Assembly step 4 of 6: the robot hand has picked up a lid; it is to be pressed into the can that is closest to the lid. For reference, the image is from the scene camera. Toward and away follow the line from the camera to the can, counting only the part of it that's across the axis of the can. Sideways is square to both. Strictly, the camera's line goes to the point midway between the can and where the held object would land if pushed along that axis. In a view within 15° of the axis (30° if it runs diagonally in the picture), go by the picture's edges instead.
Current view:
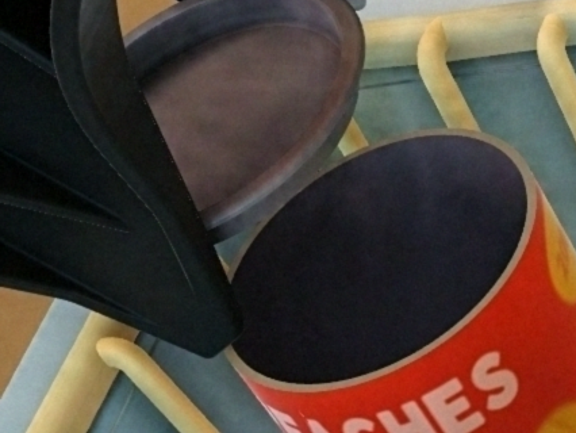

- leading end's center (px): (214, 137)
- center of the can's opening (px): (374, 255)
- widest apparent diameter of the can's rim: 336 px
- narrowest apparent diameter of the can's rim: 202 px
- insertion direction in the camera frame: [0.42, 0.70, 0.57]
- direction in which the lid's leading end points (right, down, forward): [0.42, 0.69, 0.60]
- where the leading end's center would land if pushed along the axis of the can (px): (264, 211)
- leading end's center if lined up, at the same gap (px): (325, 179)

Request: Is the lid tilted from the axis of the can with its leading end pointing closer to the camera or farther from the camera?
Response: farther

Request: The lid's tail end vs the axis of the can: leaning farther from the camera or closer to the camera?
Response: closer

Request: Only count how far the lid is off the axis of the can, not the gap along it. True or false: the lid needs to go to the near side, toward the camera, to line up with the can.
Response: True
